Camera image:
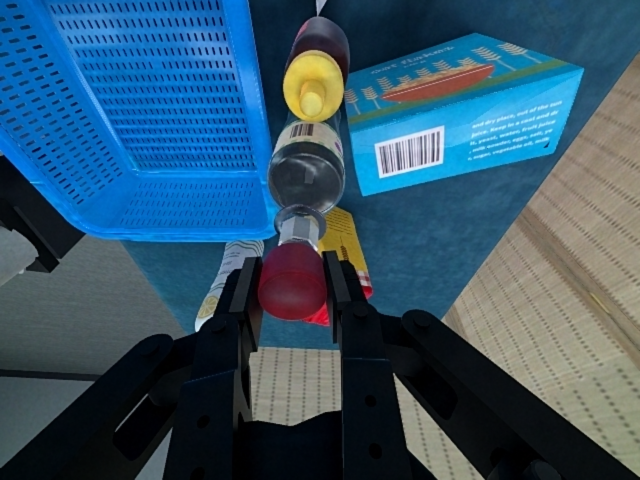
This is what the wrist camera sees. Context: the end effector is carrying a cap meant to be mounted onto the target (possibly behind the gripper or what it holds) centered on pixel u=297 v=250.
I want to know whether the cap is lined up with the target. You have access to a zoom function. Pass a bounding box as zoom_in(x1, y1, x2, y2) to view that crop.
zoom_in(200, 150, 400, 350)
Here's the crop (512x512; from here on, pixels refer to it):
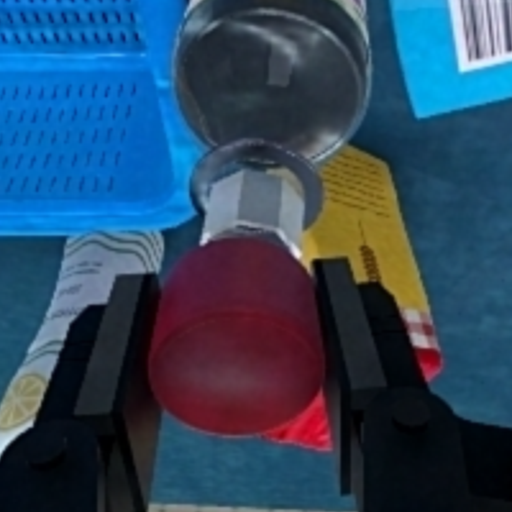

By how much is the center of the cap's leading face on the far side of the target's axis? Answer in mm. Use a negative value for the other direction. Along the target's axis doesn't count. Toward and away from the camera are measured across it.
-11.8

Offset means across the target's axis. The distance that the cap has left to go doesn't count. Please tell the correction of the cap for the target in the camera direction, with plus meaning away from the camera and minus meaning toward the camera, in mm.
+11.8 mm

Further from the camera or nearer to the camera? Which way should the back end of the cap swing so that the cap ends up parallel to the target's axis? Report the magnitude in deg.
Further, 14°

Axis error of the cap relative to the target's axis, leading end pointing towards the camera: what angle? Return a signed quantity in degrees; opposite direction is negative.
-14

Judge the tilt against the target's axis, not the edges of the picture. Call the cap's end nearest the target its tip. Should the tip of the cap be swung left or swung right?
It should be swung right.
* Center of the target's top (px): (248, 258)
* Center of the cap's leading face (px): (239, 302)
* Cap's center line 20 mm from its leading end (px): (237, 376)
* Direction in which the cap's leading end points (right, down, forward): [-0.07, -0.51, 0.86]
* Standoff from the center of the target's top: 22.7 mm
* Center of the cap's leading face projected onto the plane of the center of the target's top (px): (250, 221)
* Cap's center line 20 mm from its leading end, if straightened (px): (227, 394)
